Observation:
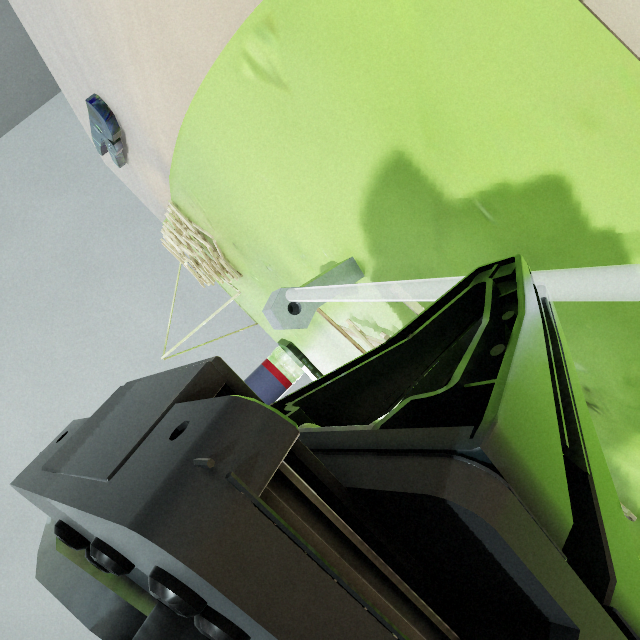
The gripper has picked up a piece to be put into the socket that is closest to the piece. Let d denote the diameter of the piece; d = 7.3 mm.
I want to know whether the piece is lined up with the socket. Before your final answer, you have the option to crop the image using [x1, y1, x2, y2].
[240, 230, 340, 330]
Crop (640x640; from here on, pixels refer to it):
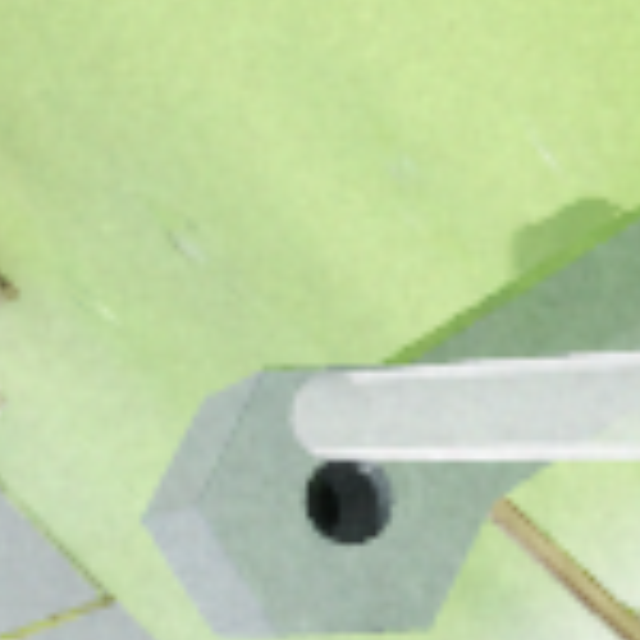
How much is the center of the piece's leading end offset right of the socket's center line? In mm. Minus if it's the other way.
-2.3
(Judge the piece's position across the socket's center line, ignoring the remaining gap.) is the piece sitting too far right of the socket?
no
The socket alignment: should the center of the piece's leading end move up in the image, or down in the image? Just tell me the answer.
Down
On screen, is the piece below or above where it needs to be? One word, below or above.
above
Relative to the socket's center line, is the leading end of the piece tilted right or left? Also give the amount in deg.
Left, 10°
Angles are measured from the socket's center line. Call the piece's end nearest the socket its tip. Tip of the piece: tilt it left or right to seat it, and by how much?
Right by 10°
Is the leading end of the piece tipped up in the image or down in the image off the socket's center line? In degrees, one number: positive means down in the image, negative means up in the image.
-3
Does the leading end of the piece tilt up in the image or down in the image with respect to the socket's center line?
Up
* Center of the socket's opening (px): (349, 499)
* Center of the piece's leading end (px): (332, 415)
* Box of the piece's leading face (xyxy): [291, 372, 372, 458]
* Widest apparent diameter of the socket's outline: 92 px
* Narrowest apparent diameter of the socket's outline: 89 px
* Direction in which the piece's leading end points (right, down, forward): [-0.41, -0.03, 0.91]
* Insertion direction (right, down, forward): [-0.24, 0.02, 0.97]
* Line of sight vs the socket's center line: 11°
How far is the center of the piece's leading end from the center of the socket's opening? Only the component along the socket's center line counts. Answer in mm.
Unclear from nearly end-on: about 0 to 28 mm. A look from the side would help.
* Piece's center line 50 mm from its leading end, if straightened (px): (462, 368)
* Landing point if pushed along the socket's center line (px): (323, 418)
